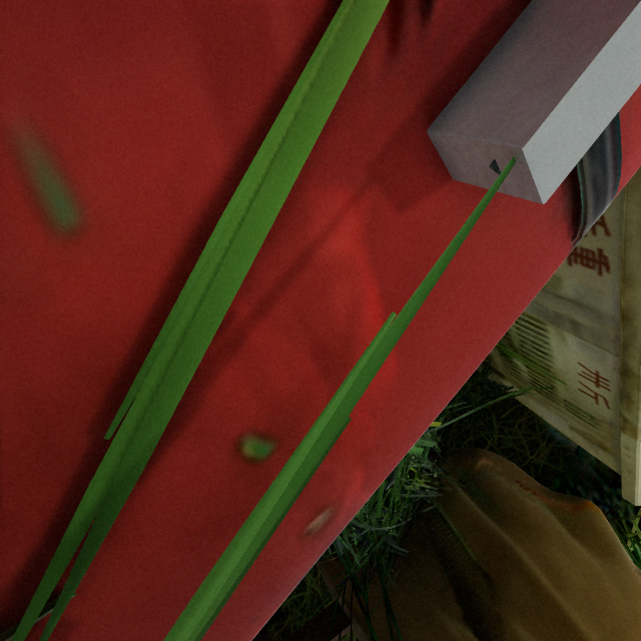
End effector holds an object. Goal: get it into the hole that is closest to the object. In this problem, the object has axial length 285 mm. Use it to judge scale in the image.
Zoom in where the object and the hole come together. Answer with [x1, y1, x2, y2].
[390, 60, 610, 280]
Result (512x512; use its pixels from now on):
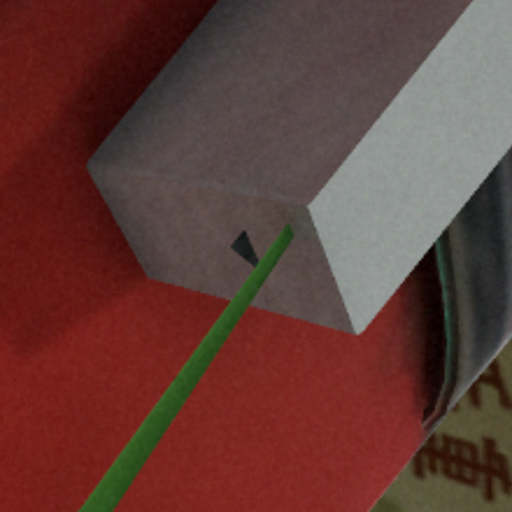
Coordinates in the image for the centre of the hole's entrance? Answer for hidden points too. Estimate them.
(242, 249)
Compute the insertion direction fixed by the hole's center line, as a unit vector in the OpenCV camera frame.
[0.62, -0.78, 0.00]
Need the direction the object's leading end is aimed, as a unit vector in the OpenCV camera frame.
[0.58, -0.81, 0.06]
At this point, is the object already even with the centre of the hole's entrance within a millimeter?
yes
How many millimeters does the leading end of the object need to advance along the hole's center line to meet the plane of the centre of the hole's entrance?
0 mm
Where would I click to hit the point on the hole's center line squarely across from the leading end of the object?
(239, 253)
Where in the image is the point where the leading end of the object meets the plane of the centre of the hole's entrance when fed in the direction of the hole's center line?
(292, 225)
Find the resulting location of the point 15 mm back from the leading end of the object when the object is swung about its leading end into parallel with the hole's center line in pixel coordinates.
(185, 359)
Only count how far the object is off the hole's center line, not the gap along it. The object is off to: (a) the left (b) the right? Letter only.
b
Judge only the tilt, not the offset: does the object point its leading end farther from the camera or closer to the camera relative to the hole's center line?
farther
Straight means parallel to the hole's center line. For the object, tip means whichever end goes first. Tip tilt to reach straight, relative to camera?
3° toward the camera.
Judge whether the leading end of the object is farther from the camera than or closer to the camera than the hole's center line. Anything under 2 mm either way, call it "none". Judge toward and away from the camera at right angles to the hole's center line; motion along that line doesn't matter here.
closer
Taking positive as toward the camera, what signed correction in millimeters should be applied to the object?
-9 mm
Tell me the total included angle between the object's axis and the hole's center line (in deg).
5
